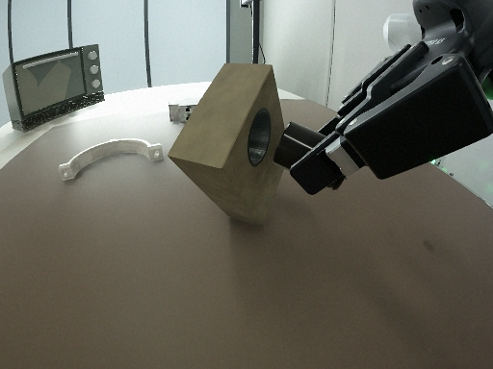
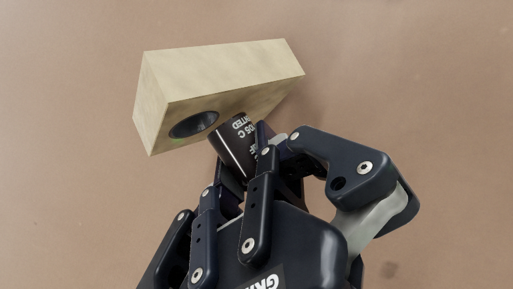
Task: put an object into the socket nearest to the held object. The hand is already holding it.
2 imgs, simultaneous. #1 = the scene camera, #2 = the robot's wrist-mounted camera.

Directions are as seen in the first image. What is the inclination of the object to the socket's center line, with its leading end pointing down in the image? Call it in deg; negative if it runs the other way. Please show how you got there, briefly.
Leading end at (282, 142)
10 mm back along its center line: (296, 148)
If it were straight, that would be at (297, 145)
The difference has a component of 3.4 px down in the image
At about 1.56 px/mm, that's 3.4 / 1.56 = 2.2 mm
Its back end leans asin(2.2 / 10) = 13° that way, so its leading end points up in the image
Answer: -13
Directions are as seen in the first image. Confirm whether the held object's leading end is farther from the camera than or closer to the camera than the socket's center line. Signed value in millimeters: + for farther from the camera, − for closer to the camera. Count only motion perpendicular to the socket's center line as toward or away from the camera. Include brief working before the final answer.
The first image: leading end at (282, 142), socket at (260, 137)
The second image: leading end at (225, 124), socket at (194, 125)
Let g be the gap along the axis, d the offset away from the first image's camera, and s the offset downward in the first image
s ≈ 0.2 mm
In the first image it looks 14.2 mm out along the axis: 0.94 g + 0.35 d = 14.2
In the second image it looks 17.9 mm across the axis (right is positive): 0.99 d + 0.13 s = 17.9
Solving: g = 8.4 mm, d = 18.1 mm
Answer: 18.1
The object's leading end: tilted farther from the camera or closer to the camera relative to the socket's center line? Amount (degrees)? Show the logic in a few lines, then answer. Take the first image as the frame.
If it were straight, the object would be seen about 75° from end-on
It's seen about 83° from end-on
Its back end leans 83 - 75 = 8° farther from the camera, so its leading end points closer to the camera
Answer: 8° closer
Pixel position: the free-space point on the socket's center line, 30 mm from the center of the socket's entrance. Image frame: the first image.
(310, 147)
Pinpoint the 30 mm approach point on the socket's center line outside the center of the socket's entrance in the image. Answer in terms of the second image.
(214, 166)
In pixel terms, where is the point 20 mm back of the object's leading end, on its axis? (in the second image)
(242, 149)
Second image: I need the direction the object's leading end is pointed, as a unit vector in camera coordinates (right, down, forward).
[-0.57, -0.82, -0.03]
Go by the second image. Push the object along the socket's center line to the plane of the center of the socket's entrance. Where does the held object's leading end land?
(219, 113)
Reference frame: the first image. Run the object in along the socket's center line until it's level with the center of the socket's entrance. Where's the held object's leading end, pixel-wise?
(269, 139)
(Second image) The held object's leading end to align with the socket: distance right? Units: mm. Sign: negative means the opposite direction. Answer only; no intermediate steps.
-18.0
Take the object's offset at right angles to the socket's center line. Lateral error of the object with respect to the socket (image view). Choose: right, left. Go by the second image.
Right
